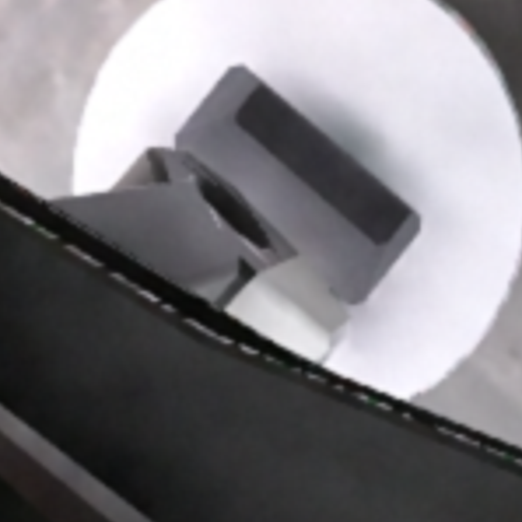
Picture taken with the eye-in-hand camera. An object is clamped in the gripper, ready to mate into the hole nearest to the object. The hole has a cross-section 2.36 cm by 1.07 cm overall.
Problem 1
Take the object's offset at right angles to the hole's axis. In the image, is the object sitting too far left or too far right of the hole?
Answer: Left

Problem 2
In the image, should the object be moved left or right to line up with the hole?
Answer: Right

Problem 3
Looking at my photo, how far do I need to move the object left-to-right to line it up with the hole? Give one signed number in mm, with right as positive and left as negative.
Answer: +4.9 mm

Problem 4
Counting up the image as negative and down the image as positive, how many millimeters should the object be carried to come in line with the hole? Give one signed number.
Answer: -7.0 mm

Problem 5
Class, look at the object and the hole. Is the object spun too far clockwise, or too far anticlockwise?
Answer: clockwise

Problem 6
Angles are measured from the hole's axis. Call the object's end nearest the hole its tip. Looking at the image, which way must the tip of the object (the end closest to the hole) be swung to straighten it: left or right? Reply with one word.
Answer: left

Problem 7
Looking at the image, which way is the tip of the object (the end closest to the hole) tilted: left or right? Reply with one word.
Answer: right

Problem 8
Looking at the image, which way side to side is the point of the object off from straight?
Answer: Right

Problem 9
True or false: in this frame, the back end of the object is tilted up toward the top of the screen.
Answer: True

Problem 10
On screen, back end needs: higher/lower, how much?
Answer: Lower, 4°

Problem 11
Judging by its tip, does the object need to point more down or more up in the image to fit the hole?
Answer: up
